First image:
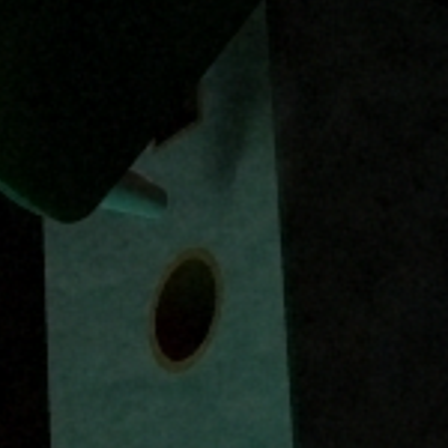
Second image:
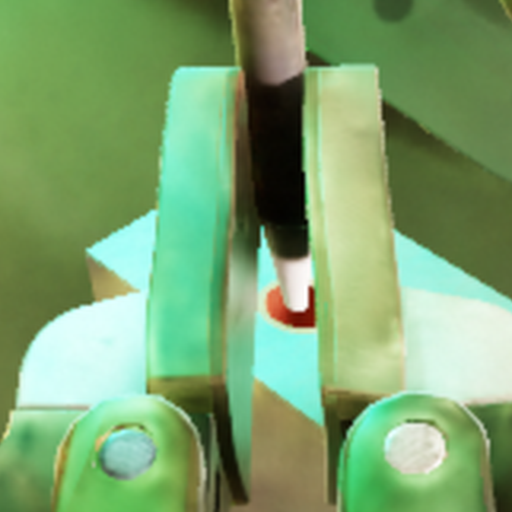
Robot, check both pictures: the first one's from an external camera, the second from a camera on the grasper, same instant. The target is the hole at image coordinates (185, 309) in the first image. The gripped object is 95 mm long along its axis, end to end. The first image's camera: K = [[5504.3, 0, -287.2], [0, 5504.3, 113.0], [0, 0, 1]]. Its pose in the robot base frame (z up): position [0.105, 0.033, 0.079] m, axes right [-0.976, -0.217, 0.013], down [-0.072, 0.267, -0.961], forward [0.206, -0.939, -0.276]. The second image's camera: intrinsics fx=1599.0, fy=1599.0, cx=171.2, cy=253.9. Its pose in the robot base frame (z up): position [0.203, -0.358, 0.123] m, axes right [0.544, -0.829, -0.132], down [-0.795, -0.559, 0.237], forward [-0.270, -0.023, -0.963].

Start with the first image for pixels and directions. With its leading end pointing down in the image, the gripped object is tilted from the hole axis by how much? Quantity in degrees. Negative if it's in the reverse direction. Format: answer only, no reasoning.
-1

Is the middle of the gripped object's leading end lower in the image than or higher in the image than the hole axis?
Higher

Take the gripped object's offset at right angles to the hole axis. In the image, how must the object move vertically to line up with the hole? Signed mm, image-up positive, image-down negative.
-6.9 mm

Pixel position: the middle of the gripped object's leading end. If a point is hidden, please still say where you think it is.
(161, 203)

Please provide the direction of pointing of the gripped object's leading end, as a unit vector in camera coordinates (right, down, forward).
[0.81, 0.32, 0.49]

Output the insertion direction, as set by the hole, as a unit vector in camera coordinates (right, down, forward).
[0.80, 0.33, 0.50]

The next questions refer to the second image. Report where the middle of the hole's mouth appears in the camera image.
(298, 304)

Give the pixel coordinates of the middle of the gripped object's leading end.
(295, 305)

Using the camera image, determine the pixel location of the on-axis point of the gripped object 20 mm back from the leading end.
(280, 157)

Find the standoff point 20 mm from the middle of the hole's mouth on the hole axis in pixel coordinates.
(282, 166)

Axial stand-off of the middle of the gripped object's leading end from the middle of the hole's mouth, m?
0.0061 m

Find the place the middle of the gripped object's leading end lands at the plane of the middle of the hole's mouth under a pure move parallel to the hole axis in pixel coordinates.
(300, 346)

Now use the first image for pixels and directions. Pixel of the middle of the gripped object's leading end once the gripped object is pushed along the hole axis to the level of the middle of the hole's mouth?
(220, 228)
